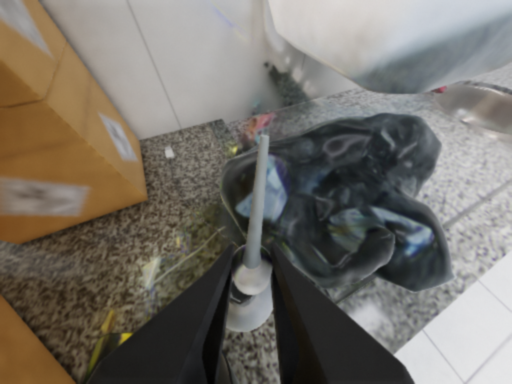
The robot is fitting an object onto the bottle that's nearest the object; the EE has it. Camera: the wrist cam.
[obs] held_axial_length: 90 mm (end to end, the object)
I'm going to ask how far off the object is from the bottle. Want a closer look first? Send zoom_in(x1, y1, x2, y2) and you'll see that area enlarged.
zoom_in(180, 220, 290, 330)
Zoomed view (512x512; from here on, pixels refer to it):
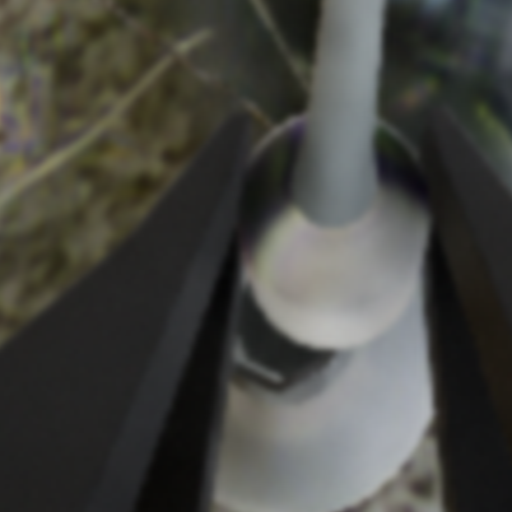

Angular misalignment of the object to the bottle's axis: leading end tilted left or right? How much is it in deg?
0°

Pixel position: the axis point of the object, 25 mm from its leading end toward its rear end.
(334, 178)

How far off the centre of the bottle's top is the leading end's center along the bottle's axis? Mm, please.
Hard to tell from nearly end-on: about 0 to 13 mm. A look from the side would settle it.

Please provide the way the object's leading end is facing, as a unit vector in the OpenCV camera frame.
[-0.02, 0.70, 0.72]

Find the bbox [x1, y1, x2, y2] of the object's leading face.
[246, 164, 420, 349]

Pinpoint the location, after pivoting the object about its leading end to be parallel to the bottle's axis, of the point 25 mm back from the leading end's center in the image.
(332, 222)

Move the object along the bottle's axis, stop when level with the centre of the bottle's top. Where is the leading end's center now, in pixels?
(334, 253)

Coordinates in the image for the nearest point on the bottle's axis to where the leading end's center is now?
(277, 307)

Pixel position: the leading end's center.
(333, 249)

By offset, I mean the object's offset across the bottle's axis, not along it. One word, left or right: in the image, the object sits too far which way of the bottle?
right

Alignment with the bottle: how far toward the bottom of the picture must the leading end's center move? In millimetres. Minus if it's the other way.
7

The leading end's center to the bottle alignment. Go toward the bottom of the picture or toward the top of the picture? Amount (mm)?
Down, 7 mm

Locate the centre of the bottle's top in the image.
(279, 310)

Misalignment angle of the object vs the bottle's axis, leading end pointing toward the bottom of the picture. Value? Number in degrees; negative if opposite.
11

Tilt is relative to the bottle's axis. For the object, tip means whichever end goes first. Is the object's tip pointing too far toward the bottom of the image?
Yes
